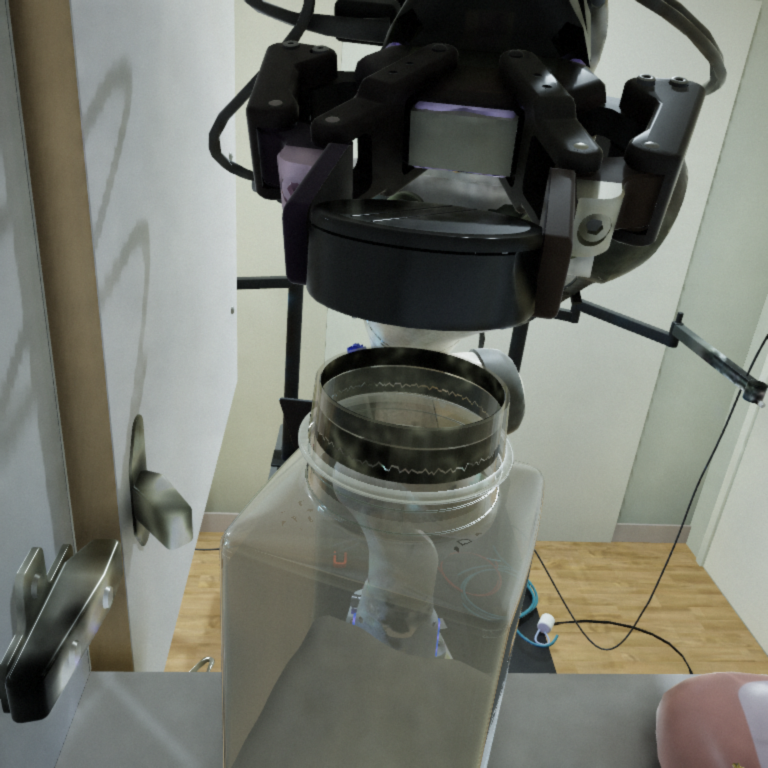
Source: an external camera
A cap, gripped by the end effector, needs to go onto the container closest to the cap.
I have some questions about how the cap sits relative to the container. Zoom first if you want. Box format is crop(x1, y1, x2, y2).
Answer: crop(220, 180, 560, 520)
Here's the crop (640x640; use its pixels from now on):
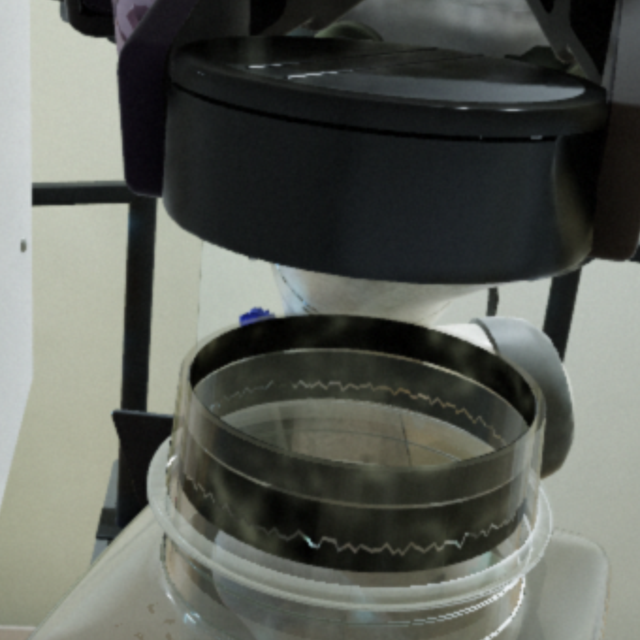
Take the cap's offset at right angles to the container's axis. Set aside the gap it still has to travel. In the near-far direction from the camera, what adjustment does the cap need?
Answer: Move it nearer the camera.
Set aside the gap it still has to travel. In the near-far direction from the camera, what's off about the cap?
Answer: It's too far from the camera.
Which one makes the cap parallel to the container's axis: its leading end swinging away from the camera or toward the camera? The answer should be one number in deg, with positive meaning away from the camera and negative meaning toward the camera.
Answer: 4
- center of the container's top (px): (363, 381)
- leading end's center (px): (376, 220)
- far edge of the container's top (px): (370, 312)
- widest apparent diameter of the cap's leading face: 429 px
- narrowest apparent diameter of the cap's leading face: 106 px
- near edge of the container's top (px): (353, 470)
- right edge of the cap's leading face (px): (589, 243)
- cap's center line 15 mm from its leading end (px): (389, 103)
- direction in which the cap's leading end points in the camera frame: [-0.09, 0.93, 0.36]
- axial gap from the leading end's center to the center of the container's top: 21.1 mm
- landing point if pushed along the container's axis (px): (359, 369)
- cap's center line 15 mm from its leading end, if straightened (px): (389, 104)
